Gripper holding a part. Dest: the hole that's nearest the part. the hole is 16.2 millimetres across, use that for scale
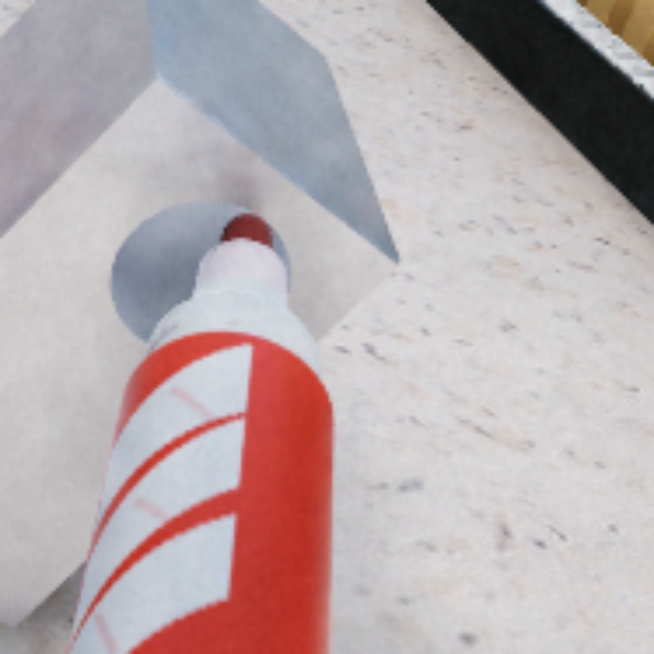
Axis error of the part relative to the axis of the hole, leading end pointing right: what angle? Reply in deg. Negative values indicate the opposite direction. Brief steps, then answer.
Leading end at [249, 222]
30 mm back along its center line: [222, 453]
If it were straight, that would be at [299, 454]
The difference has a component of 74.8 px left
At about 14.56 px/mm, that's 74.8 / 14.56 = 5.1 mm
Its tail end leans asin(5.1 / 30) = 10° that way, so its leading end points right
=> 10

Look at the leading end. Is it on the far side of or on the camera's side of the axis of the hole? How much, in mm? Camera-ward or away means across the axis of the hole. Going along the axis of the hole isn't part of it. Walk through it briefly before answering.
Leading end at [249, 222], hole at [201, 280]
Gap along the axis ≈ 1.4 mm
Pushed straight in, it lands at [247, 213]
Its miss has a component of 56.5 px towards the camera
Scale that way ≈ 9.67 px/mm
Offset = 56.5 / 9.67 = 5.8 mm
=> camera's side, 5.8 mm

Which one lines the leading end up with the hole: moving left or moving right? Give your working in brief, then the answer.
Leading end at [249, 222], hole at [201, 280]
Gap along the axis ≈ 1.4 mm
Pushed straight in, it lands at [247, 213]
Its miss has a component of 57.1 px right
Scale that way ≈ 11.39 px/mm
Offset = 57.1 / 11.39 = 5.0 mm
=> left

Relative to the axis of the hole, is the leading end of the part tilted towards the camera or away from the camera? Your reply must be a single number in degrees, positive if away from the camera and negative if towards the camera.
2
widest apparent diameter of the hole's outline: 182 px
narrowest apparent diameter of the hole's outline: 152 px
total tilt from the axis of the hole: 10°
